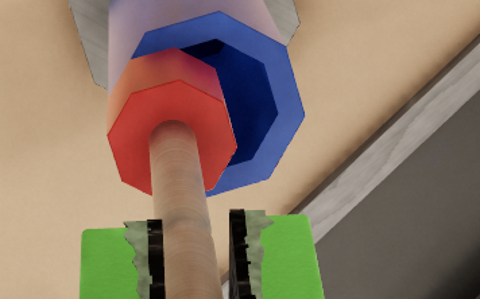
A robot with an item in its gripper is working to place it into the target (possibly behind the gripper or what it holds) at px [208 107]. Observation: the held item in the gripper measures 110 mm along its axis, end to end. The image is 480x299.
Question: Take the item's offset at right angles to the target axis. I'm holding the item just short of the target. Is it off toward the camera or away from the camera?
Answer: It's off toward the camera.

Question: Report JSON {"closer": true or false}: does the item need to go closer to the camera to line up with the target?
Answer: {"closer": false}

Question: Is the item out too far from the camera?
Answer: No

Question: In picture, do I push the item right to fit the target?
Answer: Yes

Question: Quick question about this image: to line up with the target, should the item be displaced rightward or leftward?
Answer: It should be displaced rightward.
